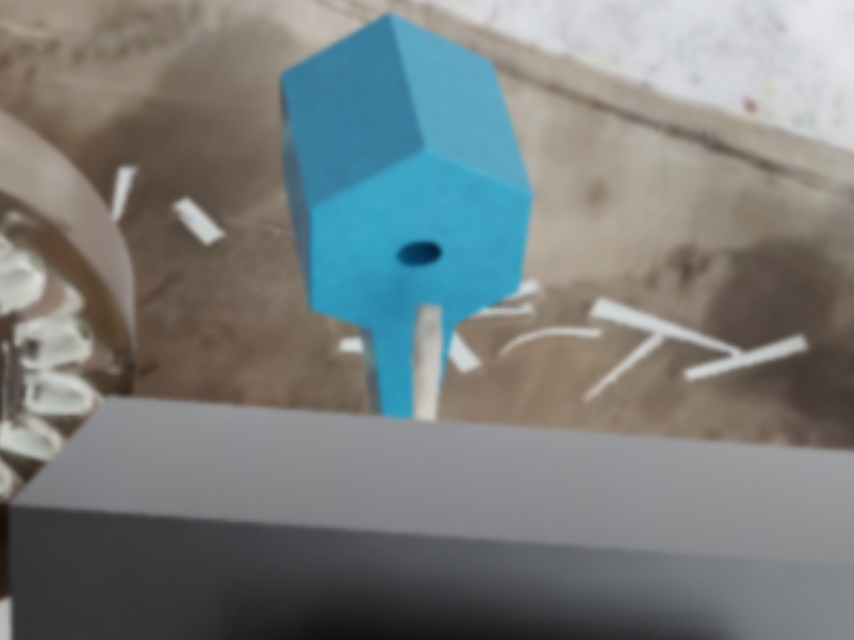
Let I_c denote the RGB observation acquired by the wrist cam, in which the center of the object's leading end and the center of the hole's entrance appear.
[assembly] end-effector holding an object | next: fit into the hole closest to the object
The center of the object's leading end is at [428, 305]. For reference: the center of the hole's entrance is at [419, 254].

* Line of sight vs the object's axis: 46 deg
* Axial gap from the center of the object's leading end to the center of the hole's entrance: 9.6 mm
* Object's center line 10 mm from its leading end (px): [426, 351]

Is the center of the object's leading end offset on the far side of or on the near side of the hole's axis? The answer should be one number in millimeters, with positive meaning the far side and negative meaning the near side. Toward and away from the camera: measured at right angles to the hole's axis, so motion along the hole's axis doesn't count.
2.1

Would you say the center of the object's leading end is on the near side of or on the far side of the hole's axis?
Far side

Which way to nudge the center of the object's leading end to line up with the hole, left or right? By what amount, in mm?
Right, 0.5 mm
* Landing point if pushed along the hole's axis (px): [418, 264]
